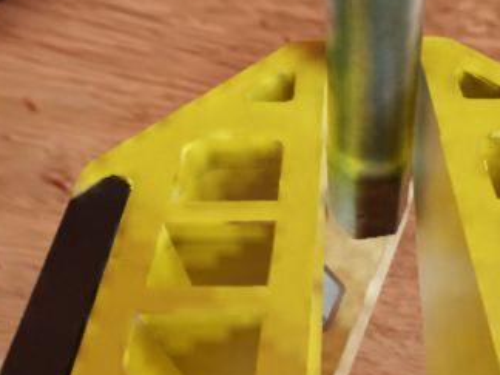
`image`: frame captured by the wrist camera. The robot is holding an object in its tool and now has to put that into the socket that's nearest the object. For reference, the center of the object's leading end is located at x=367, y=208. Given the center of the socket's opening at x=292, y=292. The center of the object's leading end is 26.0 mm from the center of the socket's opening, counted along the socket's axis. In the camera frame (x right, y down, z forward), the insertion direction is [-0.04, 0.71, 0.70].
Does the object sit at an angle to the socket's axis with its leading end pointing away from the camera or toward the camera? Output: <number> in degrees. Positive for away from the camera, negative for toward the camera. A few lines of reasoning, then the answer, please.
If it were straight, the object would be seen about 38° from end-on
It's seen about 36° from end-on
Its rear end leans 38 - 36 = 2° toward the camera, so its leading end points away from the camera
So: 2

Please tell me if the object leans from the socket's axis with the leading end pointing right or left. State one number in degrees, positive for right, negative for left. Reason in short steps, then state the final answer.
Leading end at x=367, y=208
30 mm back along its center line: x=372, y=66
If it were straight, that would be at x=391, y=62
The difference has a component of 18.7 px left
At about 8.0 px/mm, that's 18.7 / 8.0 = 2.3 mm
Its rear end leans asin(2.3 / 30) = 4° that way, so its leading end points right
So: 4

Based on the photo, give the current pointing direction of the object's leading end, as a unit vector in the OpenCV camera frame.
[0.04, 0.69, 0.72]

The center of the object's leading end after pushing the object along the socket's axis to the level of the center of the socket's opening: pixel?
x=352, y=300
